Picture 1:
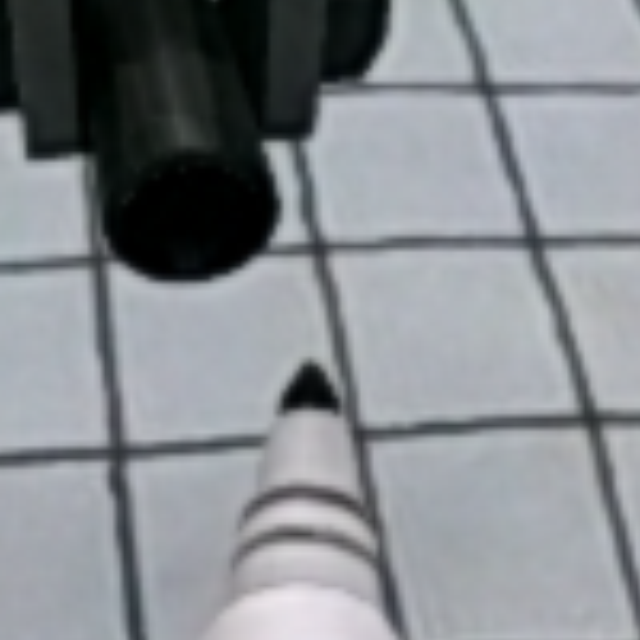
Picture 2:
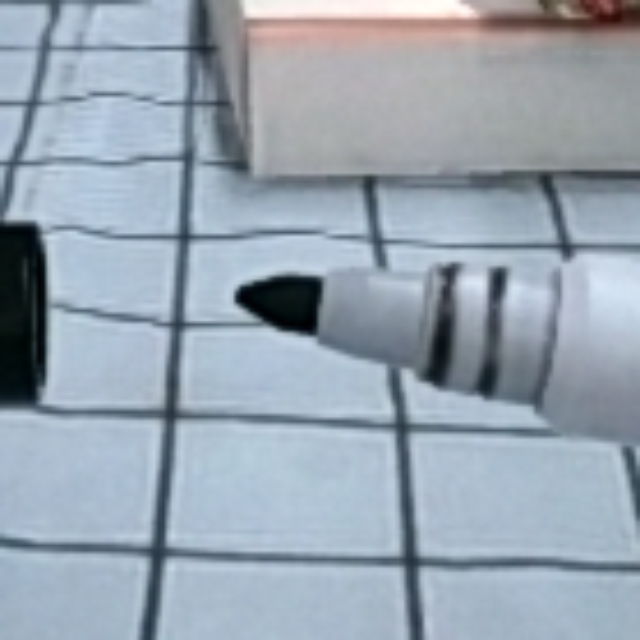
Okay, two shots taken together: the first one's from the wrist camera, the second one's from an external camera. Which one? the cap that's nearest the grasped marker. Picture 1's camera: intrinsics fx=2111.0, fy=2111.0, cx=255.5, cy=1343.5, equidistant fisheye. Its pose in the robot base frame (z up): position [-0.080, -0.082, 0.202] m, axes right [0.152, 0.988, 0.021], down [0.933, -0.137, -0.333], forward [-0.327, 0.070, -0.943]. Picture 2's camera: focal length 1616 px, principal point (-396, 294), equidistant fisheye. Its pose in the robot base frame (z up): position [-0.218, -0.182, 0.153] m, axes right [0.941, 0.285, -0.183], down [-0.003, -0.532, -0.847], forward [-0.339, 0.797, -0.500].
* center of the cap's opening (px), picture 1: (192, 221)
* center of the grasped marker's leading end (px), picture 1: (311, 366)
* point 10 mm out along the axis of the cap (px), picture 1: (208, 291)
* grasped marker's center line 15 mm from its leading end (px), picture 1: (307, 496)
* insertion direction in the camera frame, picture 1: [-0.15, -0.93, 0.34]
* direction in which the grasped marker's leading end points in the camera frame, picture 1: [0.04, -0.96, 0.29]
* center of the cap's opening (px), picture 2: (41, 314)
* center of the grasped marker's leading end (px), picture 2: (235, 294)
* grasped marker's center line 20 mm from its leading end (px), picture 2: (449, 326)
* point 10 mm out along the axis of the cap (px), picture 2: (155, 312)
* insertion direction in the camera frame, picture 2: [-0.94, 0.01, 0.35]
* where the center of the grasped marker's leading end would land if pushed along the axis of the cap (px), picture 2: (49, 297)
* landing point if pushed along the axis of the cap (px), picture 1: (279, 240)
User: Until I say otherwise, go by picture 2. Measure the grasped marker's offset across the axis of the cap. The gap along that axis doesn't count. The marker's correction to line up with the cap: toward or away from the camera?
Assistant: Toward
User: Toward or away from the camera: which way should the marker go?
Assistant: Toward the camera
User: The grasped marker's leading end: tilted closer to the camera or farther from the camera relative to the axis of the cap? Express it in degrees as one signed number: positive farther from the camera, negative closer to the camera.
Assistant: 7
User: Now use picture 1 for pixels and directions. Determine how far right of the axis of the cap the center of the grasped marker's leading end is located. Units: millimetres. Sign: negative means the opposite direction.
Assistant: 7.1
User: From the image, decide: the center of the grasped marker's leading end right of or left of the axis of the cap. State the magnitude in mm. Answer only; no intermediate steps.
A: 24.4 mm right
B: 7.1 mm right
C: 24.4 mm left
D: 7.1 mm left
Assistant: B
